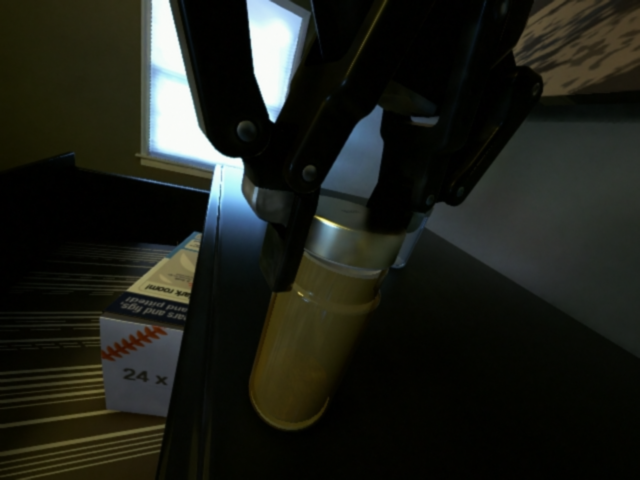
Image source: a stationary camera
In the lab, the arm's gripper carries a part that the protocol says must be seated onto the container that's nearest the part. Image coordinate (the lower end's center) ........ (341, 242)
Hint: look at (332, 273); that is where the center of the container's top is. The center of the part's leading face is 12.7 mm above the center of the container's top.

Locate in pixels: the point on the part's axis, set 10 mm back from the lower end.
(348, 219)

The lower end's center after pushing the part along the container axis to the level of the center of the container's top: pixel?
(331, 268)

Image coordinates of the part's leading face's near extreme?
(332, 263)

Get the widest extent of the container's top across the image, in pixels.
104 px

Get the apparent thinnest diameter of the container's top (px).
51 px

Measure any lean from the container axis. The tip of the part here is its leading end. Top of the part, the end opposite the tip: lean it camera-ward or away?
Camera-ward

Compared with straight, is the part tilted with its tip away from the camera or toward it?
It's tilted with its tip toward the camera.

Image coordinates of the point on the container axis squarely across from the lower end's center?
(342, 246)

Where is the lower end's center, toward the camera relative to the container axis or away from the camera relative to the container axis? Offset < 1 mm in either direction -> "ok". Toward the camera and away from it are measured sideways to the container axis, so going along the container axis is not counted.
Away

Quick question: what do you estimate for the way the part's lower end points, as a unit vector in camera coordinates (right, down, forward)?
[-0.26, 0.90, 0.35]

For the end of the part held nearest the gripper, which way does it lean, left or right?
left

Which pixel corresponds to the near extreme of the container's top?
(322, 301)
